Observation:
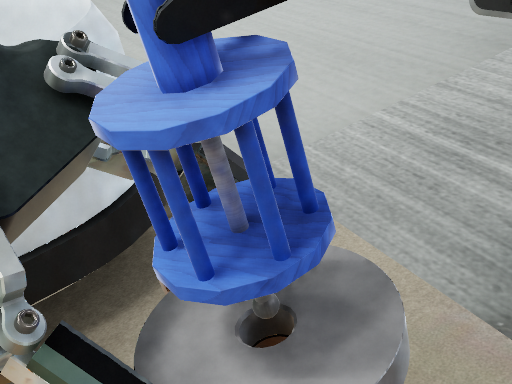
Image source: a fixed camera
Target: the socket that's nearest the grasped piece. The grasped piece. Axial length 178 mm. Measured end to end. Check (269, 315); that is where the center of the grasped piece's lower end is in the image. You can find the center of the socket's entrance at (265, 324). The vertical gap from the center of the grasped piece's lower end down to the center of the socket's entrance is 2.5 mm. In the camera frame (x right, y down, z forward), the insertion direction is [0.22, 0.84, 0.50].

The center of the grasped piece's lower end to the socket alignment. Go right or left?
left
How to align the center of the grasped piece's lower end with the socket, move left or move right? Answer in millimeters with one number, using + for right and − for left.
-2
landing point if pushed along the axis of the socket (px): (270, 321)
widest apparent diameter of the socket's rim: 59 px
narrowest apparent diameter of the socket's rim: 39 px
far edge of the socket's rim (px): (260, 306)
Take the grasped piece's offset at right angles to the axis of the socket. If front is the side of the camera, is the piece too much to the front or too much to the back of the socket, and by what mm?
Too much to the back, 1 mm.
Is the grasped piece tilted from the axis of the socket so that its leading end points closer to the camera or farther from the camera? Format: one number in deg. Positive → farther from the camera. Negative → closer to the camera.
0
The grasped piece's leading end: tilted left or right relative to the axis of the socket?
right
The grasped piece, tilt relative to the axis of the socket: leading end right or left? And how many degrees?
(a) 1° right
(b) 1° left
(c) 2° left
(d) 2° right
d
